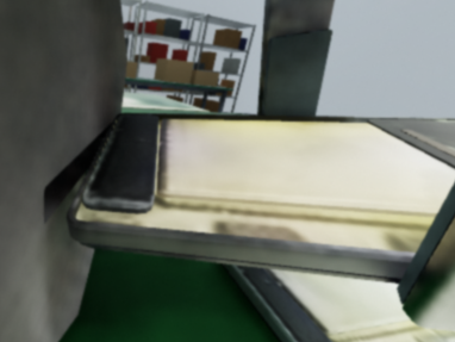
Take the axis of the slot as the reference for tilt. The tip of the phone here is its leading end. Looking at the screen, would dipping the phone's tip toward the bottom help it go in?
No

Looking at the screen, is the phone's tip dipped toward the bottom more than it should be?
Yes

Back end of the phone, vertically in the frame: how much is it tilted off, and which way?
7°, up

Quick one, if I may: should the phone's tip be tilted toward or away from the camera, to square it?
Toward

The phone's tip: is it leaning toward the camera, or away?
away

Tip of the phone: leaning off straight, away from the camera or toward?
Away
